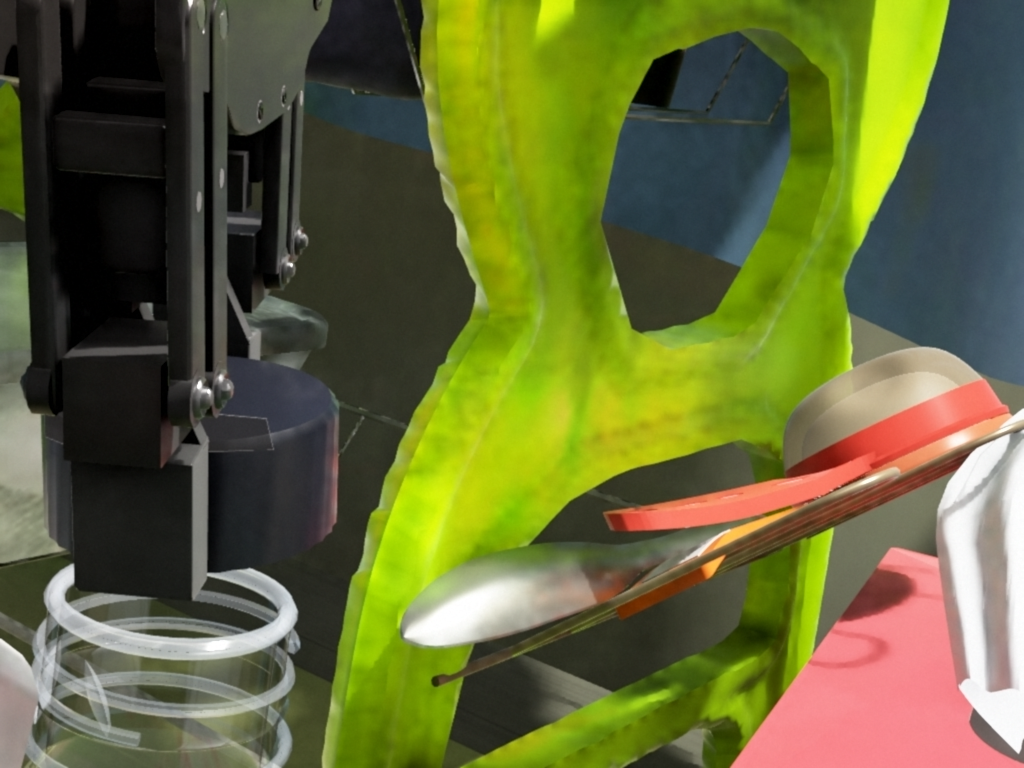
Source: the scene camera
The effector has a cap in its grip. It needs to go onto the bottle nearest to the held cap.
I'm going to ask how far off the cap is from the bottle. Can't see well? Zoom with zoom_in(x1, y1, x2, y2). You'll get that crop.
zoom_in(0, 320, 440, 760)
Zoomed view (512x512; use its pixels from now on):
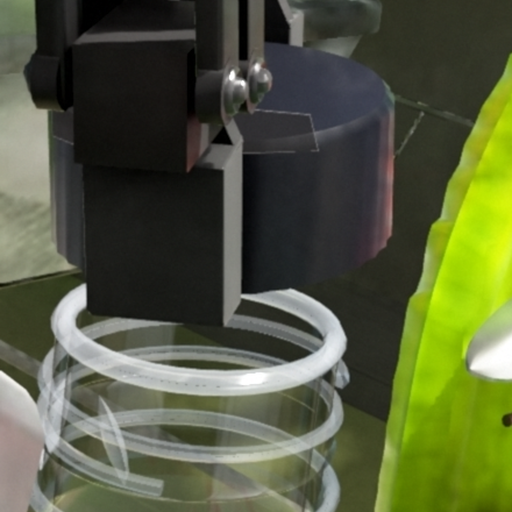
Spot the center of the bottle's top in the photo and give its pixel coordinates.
(202, 317)
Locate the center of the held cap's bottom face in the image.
(224, 226)
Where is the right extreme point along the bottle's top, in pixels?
(347, 330)
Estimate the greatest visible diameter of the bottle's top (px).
294
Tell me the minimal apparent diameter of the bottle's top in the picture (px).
104
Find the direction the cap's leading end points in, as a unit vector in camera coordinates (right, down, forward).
[-0.06, 0.95, 0.30]
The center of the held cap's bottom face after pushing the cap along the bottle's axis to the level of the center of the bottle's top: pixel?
(217, 285)
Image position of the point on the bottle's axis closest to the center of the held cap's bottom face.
(209, 256)
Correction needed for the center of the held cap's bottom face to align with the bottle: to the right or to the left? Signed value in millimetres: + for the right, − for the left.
-1.3
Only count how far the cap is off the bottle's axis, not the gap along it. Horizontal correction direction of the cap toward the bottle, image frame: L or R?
L
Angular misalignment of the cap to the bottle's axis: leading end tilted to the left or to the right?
Right
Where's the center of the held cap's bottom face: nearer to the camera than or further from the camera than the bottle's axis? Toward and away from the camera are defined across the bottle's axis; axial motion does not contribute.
Further
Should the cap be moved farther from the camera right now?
No
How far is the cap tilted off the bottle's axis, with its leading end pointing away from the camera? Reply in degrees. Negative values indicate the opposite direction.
4
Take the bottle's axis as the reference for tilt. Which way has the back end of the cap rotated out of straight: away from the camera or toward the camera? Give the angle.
Toward the camera, 4°
